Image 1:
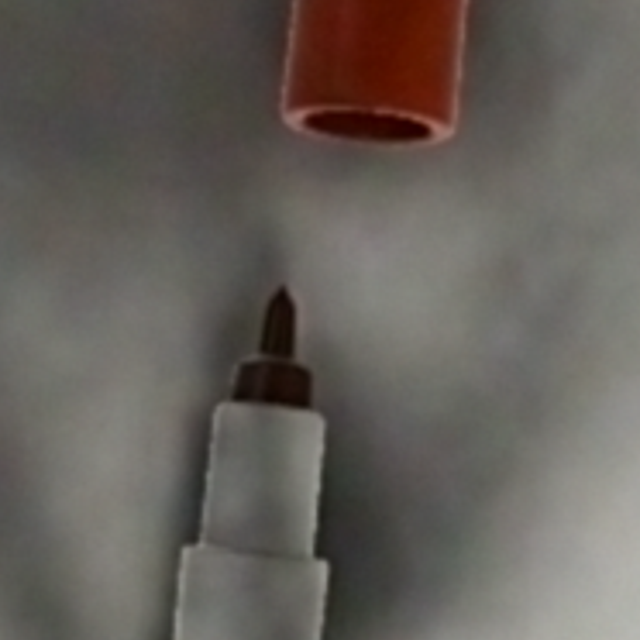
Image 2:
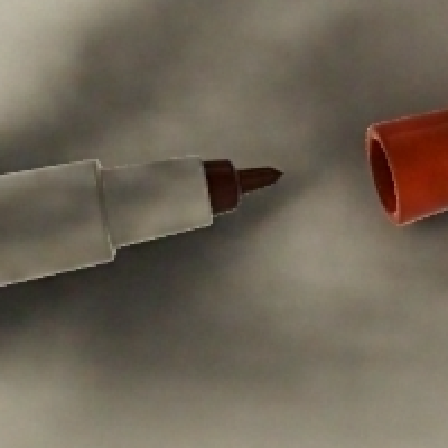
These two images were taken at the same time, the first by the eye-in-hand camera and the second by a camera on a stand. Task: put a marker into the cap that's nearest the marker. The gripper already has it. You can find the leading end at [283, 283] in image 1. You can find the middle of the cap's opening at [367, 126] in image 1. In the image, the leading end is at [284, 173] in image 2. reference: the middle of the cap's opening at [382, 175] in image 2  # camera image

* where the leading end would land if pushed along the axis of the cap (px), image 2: [368, 150]
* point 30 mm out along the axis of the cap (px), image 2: [186, 230]

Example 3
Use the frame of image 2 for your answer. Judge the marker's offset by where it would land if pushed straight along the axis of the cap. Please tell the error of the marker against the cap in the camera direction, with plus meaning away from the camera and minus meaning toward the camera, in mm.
+5 mm

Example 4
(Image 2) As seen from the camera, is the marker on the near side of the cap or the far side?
far

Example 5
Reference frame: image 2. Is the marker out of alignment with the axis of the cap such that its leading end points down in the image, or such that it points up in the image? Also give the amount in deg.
down, 4°

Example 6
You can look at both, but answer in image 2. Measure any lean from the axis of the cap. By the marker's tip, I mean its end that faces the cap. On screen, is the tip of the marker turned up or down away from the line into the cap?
down
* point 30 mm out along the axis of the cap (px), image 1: [332, 458]
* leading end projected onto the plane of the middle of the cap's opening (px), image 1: [298, 123]

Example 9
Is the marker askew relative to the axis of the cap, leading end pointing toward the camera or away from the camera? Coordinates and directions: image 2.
away

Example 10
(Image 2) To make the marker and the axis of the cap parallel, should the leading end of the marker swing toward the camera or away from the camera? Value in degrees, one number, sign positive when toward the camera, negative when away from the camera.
4
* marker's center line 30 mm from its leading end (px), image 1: [251, 593]
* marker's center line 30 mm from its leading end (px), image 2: [76, 214]

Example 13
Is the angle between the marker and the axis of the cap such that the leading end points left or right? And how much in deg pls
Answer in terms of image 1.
right, 1°
